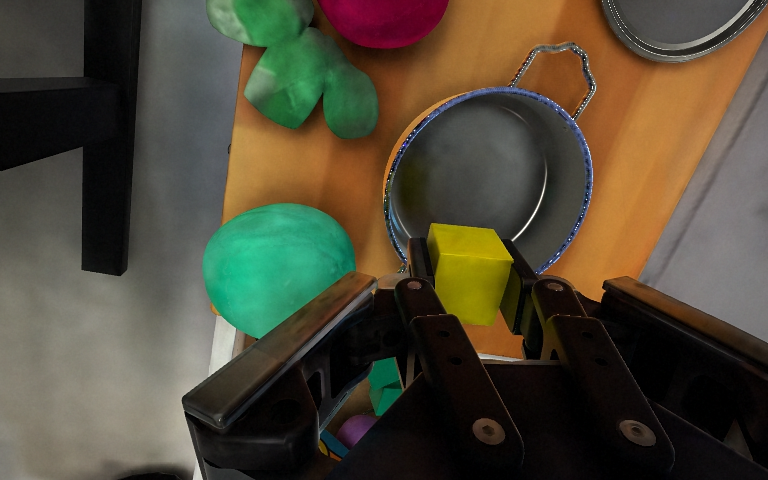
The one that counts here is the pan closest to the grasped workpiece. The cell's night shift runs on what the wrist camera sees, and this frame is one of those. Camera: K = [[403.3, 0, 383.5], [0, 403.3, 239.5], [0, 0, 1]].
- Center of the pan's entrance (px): (490, 201)
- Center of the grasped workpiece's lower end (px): (454, 255)
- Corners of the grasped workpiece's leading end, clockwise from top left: (430, 220), (494, 228), (477, 288), (417, 281)
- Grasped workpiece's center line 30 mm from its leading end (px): (473, 292)
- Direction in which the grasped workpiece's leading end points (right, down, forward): [-0.06, -0.41, 0.91]
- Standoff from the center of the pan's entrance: 18.0 mm
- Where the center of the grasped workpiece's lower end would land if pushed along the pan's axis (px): (443, 240)
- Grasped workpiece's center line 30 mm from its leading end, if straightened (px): (479, 290)

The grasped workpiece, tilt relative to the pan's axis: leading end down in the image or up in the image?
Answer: Up

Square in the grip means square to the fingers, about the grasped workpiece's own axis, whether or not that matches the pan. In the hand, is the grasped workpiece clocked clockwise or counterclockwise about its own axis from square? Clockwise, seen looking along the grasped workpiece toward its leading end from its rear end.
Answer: Clockwise

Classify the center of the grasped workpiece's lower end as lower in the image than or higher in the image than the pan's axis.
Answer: Lower

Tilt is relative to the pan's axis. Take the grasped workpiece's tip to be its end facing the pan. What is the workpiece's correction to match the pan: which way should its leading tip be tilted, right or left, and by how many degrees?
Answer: Left, 4 degrees

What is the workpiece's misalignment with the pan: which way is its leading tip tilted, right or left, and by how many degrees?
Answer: Right, 4 degrees
